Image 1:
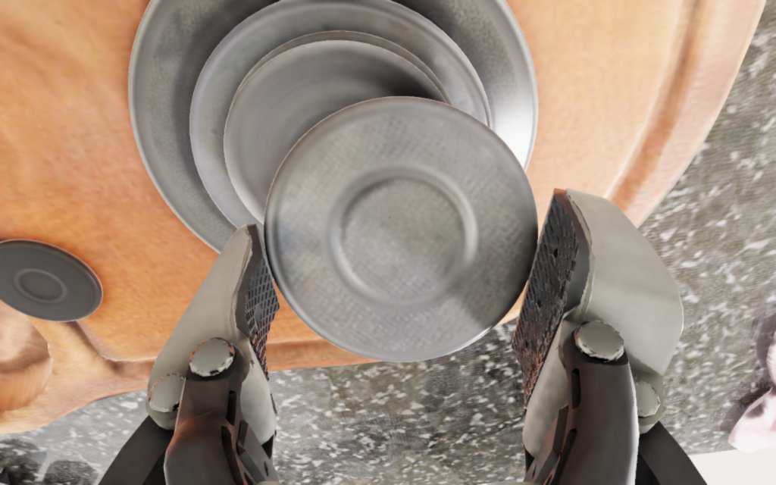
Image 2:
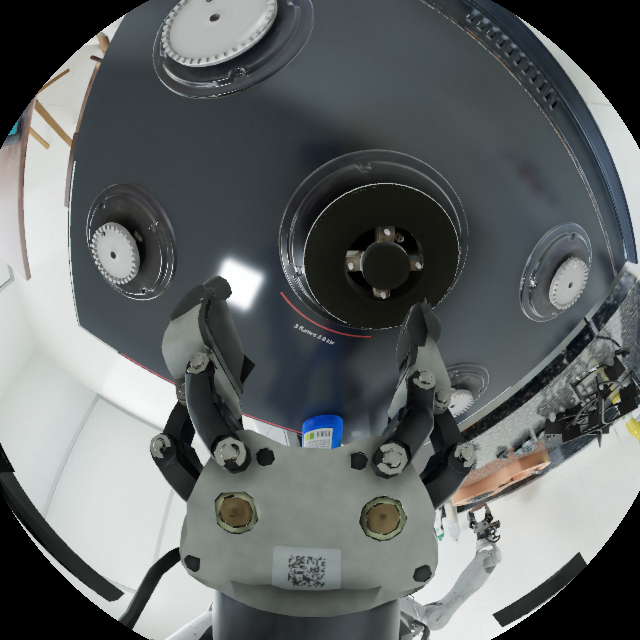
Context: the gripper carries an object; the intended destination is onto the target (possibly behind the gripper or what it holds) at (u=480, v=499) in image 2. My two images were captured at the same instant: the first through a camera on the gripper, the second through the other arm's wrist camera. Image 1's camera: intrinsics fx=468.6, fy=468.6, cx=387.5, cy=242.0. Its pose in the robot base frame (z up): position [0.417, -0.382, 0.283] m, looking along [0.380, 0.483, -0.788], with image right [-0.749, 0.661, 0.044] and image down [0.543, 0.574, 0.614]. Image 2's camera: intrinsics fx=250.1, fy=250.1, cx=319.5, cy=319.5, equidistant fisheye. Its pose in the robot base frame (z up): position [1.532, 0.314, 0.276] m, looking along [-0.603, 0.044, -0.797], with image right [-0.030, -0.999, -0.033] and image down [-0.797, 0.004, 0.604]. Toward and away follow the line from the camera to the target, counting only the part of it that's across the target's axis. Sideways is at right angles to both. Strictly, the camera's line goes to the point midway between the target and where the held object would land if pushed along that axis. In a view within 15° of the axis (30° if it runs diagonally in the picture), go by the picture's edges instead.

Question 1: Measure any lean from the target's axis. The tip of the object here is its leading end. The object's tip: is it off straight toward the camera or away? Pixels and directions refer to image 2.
Toward, by 20°.
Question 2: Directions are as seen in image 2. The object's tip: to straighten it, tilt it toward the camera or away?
Away, by 20°.
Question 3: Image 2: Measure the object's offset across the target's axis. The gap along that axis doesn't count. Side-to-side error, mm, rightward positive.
-17.1 mm
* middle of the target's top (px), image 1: (344, 166)
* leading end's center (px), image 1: (399, 237)
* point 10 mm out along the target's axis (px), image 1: (343, 182)
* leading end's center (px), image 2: (477, 507)
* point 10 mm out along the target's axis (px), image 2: (480, 501)
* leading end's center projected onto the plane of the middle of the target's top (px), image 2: (476, 501)
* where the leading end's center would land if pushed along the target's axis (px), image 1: (393, 181)
